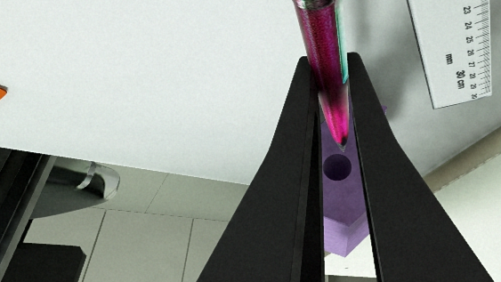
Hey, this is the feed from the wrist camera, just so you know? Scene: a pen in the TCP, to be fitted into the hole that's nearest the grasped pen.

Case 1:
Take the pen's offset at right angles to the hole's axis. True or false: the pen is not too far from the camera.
False
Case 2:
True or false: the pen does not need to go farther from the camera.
True
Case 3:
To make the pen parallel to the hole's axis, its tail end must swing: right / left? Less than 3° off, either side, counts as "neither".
Right
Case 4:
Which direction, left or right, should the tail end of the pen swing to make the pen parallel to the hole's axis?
Right
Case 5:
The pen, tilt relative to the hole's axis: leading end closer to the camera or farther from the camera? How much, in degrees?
Farther, 12°
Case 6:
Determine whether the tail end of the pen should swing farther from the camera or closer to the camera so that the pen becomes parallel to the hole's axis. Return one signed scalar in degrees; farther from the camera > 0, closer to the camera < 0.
12
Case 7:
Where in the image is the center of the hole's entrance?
[337, 167]
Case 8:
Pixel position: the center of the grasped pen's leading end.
[343, 150]
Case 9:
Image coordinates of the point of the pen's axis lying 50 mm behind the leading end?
[335, 108]
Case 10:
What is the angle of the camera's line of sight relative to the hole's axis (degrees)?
26°
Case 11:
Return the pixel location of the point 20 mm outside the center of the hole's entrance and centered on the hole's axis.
[338, 145]
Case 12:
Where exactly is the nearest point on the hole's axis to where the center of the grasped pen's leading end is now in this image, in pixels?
[337, 160]
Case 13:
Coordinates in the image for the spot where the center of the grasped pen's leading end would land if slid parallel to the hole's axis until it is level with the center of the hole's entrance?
[342, 158]
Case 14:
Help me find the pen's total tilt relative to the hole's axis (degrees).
12°
